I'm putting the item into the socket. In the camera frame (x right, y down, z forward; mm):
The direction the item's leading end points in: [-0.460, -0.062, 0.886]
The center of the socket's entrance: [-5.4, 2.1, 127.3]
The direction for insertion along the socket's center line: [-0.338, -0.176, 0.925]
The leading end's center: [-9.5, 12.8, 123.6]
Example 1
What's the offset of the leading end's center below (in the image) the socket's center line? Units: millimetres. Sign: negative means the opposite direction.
+9.9

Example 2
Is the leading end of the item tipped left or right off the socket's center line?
Left

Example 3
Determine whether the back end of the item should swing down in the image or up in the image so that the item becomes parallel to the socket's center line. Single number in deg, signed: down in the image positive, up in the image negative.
+6

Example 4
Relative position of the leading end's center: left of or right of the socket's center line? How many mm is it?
5.7 mm left
